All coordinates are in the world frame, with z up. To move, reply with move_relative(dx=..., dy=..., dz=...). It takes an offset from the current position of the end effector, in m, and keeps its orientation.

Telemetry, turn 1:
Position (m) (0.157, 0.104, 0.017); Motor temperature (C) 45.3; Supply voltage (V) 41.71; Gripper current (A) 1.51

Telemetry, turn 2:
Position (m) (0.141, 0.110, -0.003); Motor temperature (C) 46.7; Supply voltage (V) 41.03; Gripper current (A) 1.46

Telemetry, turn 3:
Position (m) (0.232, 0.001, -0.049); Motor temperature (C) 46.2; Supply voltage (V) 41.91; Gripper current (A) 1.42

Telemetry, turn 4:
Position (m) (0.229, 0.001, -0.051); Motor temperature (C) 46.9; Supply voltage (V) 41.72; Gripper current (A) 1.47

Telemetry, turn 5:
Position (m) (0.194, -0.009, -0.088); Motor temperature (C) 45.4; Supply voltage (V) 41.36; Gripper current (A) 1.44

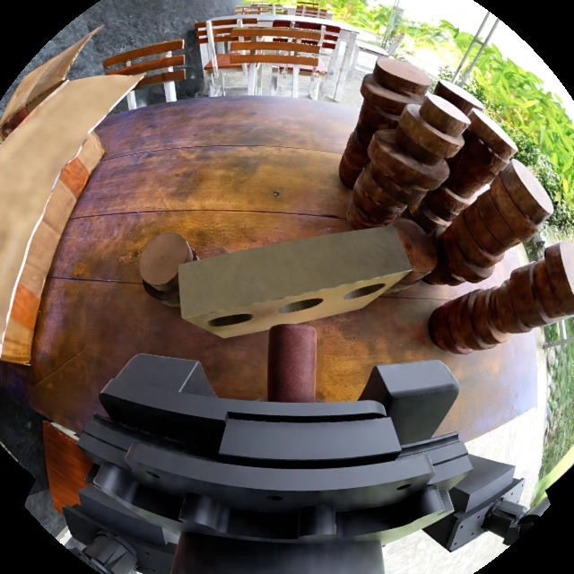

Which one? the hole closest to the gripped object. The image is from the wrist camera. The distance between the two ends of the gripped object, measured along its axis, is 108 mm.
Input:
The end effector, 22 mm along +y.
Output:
move_relative(dx=0.000, dy=0.022, dz=0.000)
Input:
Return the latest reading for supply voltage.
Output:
41.36 V
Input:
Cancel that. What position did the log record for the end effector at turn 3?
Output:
(0.232, 0.001, -0.049)
